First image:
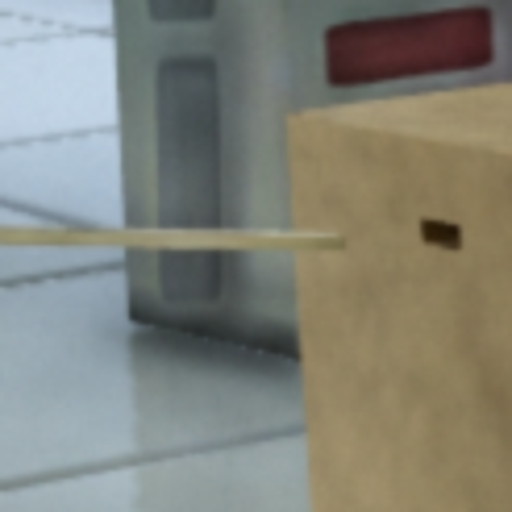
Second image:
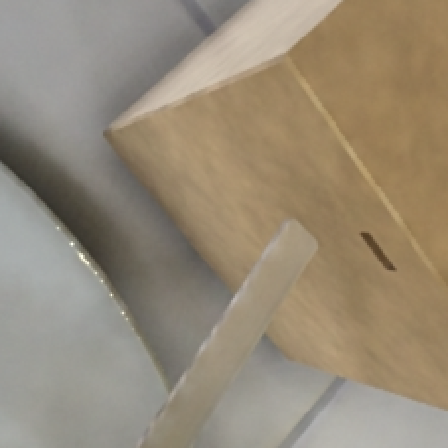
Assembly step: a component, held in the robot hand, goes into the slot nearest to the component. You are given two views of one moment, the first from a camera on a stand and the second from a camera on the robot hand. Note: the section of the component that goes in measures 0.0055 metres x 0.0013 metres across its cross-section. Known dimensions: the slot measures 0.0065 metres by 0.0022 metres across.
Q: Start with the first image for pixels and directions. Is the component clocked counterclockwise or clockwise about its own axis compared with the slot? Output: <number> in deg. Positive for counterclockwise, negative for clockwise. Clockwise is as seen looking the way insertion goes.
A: 1

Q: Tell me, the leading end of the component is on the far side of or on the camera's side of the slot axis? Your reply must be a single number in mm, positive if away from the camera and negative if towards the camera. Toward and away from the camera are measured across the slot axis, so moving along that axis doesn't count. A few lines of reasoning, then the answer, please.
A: The first image: leading end at [331, 241], slot at [441, 234]
The second image: leading end at [303, 231], slot at [378, 251]
Let g be the gap along the axis, d the offset away from the first image's camera, and s the offset downward in the first image
s ≈ -0.8 mm
In the first image it looks 9.4 mm out along the axis: 0.87 g + 0.49 d = 9.4
In the second image it looks -8.1 mm across the axis (right is positive): -0.96 d - 0.27 s = -8.1
Solving: g = 5.9 mm, d = 8.7 mm
So: 8.7

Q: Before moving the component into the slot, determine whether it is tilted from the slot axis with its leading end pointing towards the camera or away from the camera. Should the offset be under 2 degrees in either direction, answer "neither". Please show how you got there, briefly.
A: If it were straight, the component would be seen about 62° from end-on
It's seen about 53° from end-on
Its rear end leans 62 - 53 = 9° towards the camera, so its leading end points away from the camera
So: Away

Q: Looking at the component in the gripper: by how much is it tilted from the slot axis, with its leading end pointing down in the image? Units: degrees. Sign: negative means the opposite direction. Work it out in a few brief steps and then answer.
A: Leading end at [331, 241]
20 mm back along its center line: [139, 237]
If it were straight, that would be at [123, 272]
The difference has a component of 32.1 px up in the image
At about 11.96 px/mm, that's 32.1 / 11.96 = 2.7 mm
Its rear end leans asin(2.7 / 20) = 8° that way, so its leading end points down in the image
So: 8
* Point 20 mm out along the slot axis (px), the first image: [232, 265]
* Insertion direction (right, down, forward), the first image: [0.89, -0.14, 0.43]
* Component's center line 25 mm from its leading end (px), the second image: [190, 402]
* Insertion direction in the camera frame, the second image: [0.69, -0.70, 0.21]
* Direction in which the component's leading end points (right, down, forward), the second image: [0.53, -0.79, 0.31]
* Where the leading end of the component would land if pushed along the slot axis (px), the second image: [335, 198]
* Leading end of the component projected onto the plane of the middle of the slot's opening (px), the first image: [390, 233]
